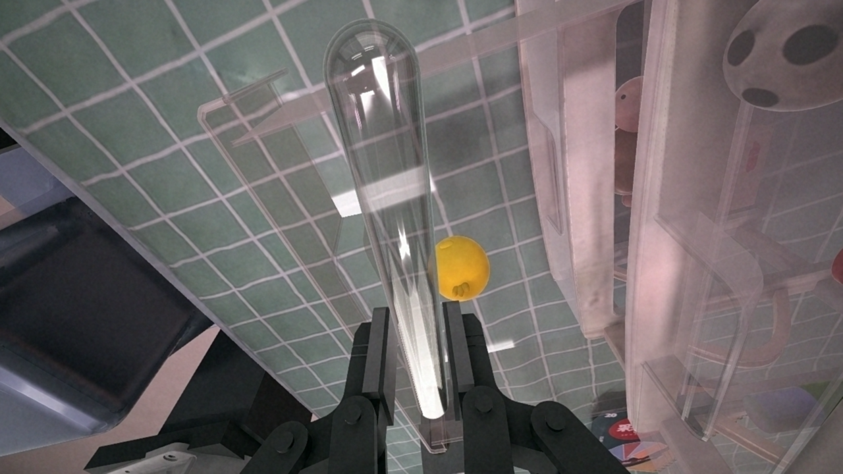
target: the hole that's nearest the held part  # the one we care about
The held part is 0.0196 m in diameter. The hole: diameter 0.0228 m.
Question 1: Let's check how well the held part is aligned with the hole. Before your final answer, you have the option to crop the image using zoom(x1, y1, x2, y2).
zoom(320, 274, 520, 474)
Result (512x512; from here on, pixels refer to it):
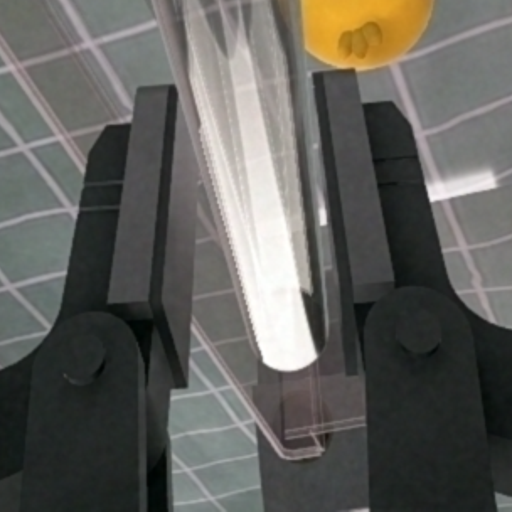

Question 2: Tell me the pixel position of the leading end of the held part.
[288, 327]

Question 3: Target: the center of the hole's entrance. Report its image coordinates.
[301, 426]

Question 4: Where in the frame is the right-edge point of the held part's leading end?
[329, 326]

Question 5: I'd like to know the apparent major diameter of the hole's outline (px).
66

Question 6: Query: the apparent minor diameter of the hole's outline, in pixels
56

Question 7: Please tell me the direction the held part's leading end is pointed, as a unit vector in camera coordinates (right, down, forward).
[0.09, 0.70, 0.71]

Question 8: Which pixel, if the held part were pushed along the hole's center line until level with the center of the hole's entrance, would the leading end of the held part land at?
[306, 459]

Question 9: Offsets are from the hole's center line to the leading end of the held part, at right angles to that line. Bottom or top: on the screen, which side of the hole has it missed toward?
bottom

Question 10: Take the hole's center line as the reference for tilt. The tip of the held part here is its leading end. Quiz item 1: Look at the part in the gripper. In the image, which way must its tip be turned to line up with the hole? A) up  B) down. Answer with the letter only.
A

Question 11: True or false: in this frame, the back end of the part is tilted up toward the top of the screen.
True
